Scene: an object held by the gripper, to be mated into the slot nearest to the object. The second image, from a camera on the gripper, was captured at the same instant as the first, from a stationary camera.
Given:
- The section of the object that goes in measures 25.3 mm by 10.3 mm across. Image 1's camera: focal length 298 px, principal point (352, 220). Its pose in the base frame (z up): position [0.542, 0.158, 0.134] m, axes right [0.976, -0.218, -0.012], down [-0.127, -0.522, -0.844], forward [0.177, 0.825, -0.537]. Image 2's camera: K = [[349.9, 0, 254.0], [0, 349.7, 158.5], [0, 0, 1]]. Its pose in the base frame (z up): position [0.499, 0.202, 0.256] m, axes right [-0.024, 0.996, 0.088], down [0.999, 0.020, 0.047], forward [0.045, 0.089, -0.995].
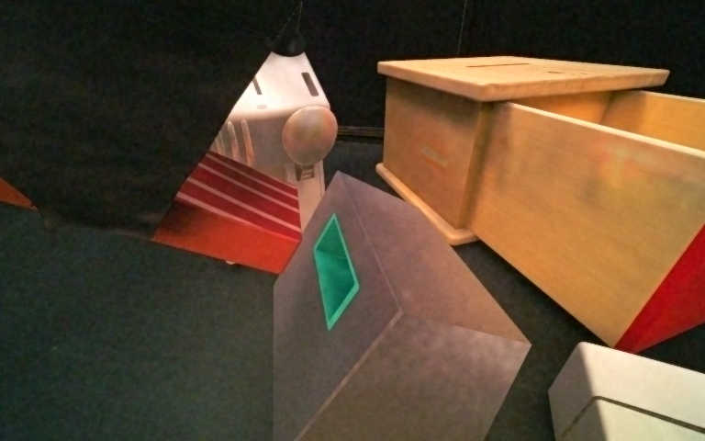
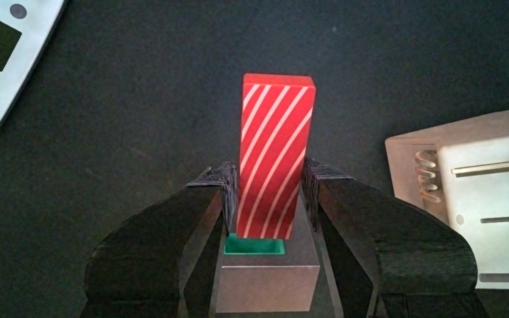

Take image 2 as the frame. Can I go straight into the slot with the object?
Not yet. Roll the object 2.4° counterclockwise, as seen from its tail end. Move the object 5 mm left and 4 mm to the far side. Then guide it straight in.
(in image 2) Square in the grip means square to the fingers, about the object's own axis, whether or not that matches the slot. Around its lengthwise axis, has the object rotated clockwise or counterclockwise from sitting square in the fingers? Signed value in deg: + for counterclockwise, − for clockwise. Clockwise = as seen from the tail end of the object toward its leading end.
1.4
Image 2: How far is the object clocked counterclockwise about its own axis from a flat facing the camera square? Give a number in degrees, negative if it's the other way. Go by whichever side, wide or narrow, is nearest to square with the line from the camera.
6.7
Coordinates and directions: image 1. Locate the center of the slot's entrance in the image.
(331, 264)
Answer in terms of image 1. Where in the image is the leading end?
(291, 226)
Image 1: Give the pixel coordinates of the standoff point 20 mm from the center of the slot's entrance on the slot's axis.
(256, 241)
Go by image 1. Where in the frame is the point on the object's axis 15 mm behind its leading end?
(229, 204)
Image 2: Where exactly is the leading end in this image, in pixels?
(263, 231)
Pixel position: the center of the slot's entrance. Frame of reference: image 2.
(252, 243)
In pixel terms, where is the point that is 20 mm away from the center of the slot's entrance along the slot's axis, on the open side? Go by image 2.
(254, 213)
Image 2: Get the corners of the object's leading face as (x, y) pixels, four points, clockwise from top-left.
(236, 222), (288, 224), (290, 240), (236, 238)
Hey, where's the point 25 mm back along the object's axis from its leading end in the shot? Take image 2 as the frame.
(267, 190)
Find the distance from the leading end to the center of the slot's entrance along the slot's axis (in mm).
13
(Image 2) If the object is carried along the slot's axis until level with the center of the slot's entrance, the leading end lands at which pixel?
(261, 250)
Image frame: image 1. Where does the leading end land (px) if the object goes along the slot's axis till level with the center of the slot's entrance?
(337, 241)
